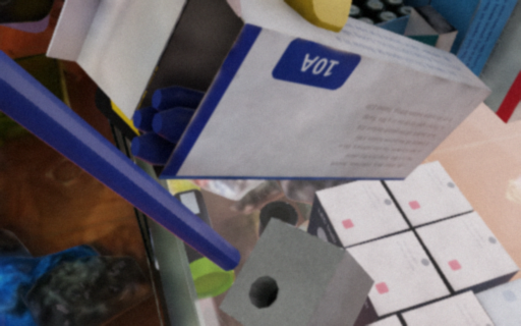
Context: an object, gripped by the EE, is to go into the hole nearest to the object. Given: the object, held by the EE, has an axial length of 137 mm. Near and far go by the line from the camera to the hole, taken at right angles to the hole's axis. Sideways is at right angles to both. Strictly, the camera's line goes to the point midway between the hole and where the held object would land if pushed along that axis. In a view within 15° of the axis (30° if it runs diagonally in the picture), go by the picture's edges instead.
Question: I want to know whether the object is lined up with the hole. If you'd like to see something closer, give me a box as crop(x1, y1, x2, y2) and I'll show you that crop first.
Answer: crop(140, 166, 300, 326)
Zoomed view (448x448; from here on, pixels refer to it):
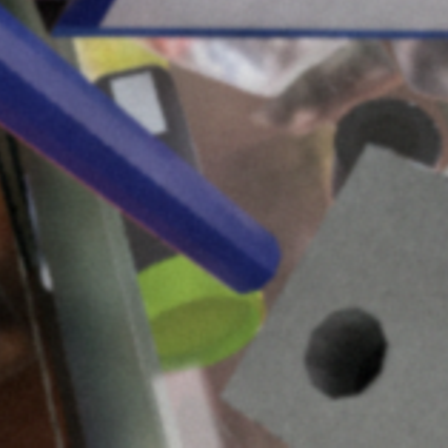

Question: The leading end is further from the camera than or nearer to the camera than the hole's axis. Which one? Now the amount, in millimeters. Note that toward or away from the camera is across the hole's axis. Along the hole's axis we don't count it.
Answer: 7.0 mm further

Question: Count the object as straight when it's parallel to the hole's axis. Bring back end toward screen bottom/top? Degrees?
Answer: Toward screen bottom, 3°

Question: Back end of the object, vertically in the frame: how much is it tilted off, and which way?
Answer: 3°, up

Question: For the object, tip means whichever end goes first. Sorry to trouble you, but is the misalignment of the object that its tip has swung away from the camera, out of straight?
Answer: No

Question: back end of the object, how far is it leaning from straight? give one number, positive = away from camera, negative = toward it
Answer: +6°
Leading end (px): [251, 262]
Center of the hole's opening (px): [345, 352]
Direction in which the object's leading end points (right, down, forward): [0.49, 0.55, 0.67]
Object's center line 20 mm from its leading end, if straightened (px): [157, 199]
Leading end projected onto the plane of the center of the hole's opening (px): [316, 306]
